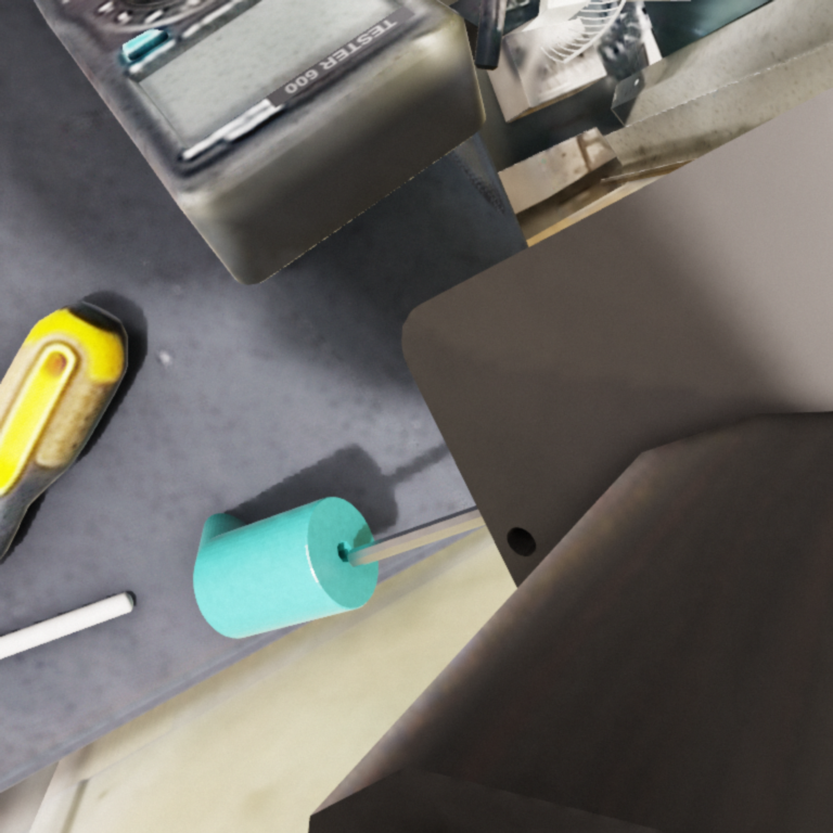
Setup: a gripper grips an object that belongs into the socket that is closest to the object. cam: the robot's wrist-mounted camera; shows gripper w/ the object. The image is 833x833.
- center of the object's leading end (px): (351, 559)
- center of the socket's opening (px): (344, 551)
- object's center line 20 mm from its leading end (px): (412, 538)
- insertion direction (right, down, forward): [-0.83, 0.32, 0.46]
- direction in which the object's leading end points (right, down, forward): [-0.83, 0.36, 0.42]
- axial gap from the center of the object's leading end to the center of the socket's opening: 2.5 mm
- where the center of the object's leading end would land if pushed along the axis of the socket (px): (344, 561)
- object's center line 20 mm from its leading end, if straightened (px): (411, 541)
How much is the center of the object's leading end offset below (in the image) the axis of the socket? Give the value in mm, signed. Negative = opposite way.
2.6
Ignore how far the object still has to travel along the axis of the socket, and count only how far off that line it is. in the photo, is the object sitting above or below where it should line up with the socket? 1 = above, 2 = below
2
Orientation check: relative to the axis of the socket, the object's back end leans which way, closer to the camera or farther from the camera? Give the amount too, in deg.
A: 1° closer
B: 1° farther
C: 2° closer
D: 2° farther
D
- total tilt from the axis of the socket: 3°
